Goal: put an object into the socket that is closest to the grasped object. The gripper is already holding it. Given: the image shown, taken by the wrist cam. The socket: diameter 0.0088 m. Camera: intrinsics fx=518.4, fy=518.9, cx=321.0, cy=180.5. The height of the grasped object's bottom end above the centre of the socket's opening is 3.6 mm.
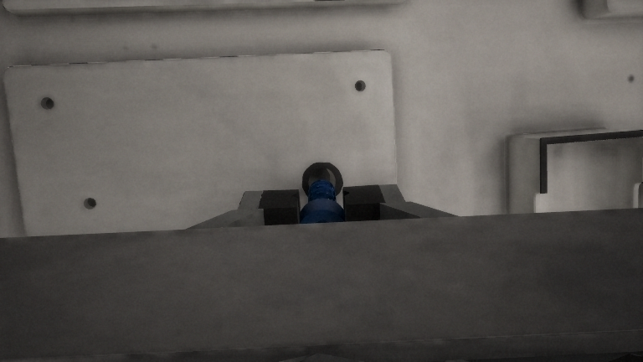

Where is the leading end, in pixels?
(321, 191)

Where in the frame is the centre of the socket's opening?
(322, 182)

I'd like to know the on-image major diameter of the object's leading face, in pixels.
27 px

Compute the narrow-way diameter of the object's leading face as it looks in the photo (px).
25 px

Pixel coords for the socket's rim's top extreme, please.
(322, 167)

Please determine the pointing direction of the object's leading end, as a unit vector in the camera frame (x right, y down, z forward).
[0.00, -0.34, 0.94]

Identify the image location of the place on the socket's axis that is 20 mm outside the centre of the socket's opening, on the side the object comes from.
(335, 190)

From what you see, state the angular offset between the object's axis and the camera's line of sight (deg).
21 degrees

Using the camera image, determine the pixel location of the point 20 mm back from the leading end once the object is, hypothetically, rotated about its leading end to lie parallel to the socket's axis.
(334, 202)

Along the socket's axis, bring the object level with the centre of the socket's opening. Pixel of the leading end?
(319, 190)

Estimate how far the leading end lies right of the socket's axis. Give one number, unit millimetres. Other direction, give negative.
-0.8

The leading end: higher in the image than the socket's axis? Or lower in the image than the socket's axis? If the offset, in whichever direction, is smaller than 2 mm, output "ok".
Lower

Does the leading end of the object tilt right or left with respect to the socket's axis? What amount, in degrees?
Right, 10 degrees

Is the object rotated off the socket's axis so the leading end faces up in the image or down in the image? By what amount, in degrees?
Up, 13 degrees

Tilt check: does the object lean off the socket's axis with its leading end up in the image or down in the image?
Up

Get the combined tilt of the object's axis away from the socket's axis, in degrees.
16 degrees
